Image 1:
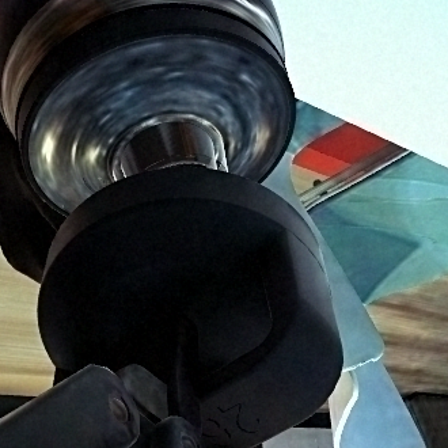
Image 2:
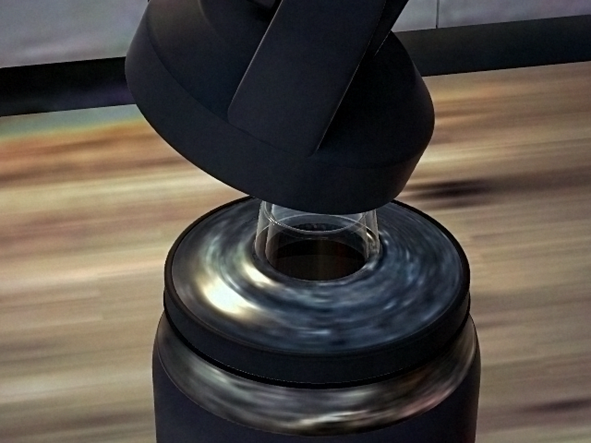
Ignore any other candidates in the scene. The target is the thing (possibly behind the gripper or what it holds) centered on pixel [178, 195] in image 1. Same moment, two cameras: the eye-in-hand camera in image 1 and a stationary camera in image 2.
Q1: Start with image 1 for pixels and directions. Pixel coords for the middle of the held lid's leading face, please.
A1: (186, 290)

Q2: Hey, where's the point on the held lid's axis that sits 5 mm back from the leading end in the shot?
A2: (186, 301)

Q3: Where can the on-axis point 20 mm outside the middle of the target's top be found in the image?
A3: (196, 255)

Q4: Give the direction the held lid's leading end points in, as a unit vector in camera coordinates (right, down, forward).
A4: [-0.05, -0.62, 0.78]

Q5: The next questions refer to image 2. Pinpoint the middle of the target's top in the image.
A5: (317, 204)

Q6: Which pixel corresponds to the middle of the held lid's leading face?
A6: (270, 111)

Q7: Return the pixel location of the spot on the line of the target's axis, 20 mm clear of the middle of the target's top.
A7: (318, 133)

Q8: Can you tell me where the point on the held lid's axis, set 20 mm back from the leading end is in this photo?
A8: (302, 46)

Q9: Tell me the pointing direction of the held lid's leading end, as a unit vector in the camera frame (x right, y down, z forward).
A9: [-0.39, 0.73, 0.56]

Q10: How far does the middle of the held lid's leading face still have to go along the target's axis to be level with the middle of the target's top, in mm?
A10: 18.2 mm

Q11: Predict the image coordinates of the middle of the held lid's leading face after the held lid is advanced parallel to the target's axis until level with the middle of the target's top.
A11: (270, 175)

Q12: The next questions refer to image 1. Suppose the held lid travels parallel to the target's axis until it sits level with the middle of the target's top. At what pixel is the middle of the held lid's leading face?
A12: (172, 237)

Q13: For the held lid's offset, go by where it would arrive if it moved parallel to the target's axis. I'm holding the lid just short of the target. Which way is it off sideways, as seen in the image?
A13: Left.

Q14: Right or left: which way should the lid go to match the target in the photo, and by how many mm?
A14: Right, 4.9 mm

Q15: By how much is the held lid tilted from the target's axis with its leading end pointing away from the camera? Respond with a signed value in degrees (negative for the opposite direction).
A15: 22

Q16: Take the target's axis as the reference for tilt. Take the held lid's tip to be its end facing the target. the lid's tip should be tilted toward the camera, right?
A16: yes

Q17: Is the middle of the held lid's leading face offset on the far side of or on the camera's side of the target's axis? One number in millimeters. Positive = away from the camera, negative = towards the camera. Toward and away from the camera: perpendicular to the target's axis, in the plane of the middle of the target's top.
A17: 17.5

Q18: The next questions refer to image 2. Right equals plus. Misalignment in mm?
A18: -11.6 mm

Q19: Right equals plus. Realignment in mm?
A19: 11.6 mm

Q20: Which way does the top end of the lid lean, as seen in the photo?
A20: Right

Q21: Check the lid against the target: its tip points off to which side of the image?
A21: Left
